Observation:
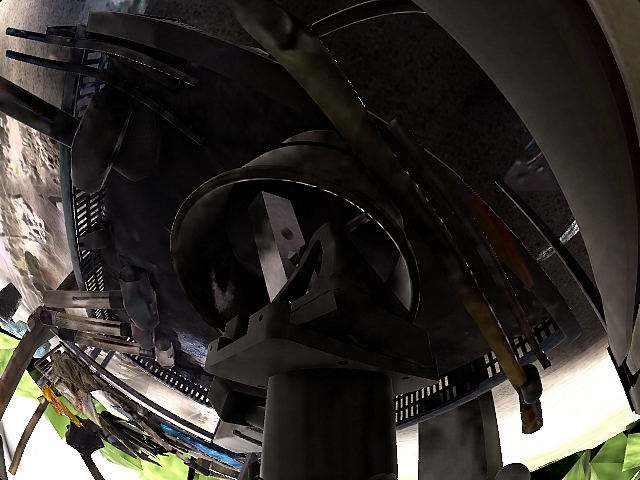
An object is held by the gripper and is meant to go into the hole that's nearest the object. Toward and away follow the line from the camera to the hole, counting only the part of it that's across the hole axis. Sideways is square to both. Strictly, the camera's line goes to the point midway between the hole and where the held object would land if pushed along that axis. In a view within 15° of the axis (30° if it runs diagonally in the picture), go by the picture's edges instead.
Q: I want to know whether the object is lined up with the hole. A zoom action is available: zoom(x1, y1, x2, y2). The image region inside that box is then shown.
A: zoom(280, 210, 380, 310)
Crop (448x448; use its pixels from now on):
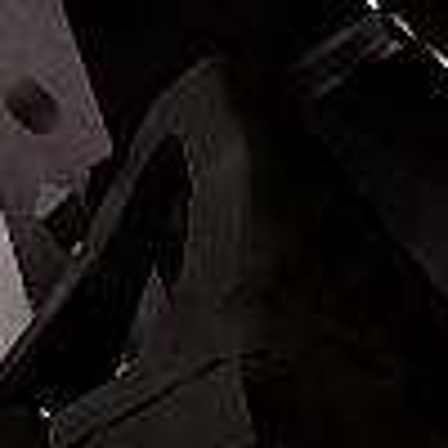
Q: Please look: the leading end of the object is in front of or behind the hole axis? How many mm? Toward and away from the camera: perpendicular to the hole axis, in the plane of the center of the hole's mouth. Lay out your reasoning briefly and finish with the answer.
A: Leading end at [111, 197], hole at [69, 219]
Gap along the axis ≈ 4.7 mm
Pushed straight in, it lands at [93, 212]
Its miss has a component of 23.0 px away from the viewer
Scale that way ≈ 3.67 px/mm
Offset = 23.0 / 3.67 = 6.3 mm
Answer: behind, 6.3 mm
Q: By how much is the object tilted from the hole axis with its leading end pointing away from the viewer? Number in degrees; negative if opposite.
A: 12
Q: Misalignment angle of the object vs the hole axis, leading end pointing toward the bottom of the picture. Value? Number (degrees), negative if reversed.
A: -7
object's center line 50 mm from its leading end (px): [330, 63]
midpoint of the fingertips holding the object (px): [221, 95]
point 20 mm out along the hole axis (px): [149, 149]
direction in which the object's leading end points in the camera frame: [-0.63, 0.39, 0.67]
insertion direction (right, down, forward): [-0.65, 0.57, 0.51]
